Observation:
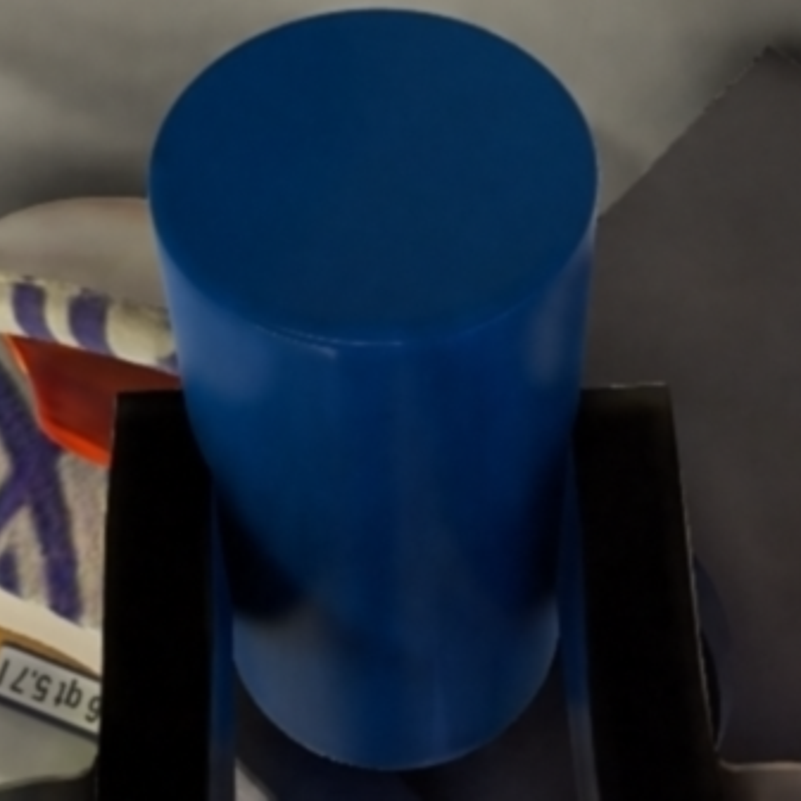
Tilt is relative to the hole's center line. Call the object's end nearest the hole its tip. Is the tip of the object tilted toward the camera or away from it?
toward

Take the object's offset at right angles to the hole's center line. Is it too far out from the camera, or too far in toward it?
Too far out from the camera, 1.7 mm.

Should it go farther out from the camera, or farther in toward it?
Farther in toward the camera, 1.7 mm.

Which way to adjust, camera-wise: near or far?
Near.

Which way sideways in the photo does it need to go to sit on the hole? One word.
right

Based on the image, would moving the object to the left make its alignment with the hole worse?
Yes
